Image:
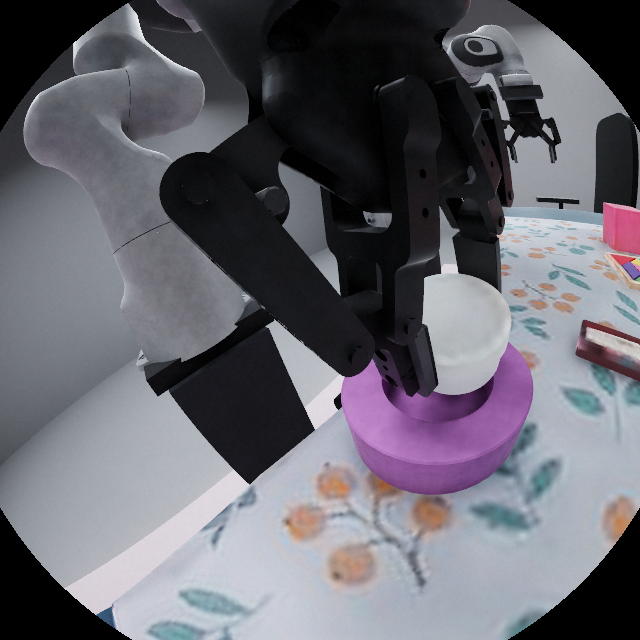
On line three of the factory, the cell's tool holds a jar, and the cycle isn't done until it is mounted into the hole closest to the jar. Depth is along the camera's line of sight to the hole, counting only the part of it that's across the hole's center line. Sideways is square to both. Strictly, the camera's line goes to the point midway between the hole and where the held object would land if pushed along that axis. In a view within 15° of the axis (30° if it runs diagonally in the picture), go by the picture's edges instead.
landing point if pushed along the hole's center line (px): (451, 361)
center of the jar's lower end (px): (451, 351)
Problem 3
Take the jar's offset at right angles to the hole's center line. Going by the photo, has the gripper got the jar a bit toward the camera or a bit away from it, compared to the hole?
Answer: A bit away from the camera, 9.8 mm.
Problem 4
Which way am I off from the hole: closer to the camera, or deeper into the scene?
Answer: Deeper into the scene.
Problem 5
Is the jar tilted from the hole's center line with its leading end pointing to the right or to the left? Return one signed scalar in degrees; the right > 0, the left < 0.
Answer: 1
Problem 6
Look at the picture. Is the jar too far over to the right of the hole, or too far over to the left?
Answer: right
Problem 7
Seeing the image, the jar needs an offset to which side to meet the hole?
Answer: The left
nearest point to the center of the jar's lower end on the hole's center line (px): (437, 364)
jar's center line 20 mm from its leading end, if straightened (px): (451, 317)
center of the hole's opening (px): (437, 374)
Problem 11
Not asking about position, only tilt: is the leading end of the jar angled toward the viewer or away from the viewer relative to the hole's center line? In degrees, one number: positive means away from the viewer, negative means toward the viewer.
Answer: 15
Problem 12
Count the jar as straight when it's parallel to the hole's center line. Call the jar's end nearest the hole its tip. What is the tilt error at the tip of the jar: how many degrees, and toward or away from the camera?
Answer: 15° away from the camera
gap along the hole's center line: 6.9 mm
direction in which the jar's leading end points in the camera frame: [0.38, 0.70, 0.61]
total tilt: 15°
